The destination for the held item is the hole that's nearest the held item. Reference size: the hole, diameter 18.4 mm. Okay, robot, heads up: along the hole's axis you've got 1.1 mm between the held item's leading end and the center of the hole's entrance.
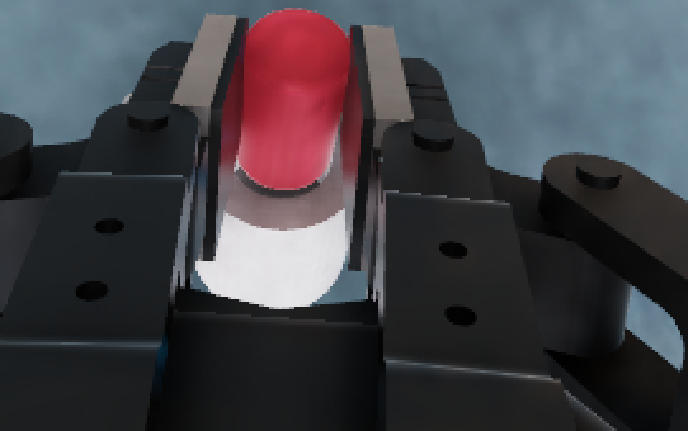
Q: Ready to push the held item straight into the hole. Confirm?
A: Yes. It's lined up and straight, so push it straight in.

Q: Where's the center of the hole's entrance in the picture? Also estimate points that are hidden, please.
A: (280, 153)

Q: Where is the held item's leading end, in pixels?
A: (282, 150)

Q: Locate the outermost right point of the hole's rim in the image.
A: (331, 160)

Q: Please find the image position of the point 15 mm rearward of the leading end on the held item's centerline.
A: (290, 99)

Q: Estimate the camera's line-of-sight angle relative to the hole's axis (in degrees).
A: 34

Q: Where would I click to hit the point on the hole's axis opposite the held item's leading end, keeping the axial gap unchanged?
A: (281, 149)

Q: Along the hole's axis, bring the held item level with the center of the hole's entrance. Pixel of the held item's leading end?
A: (282, 154)
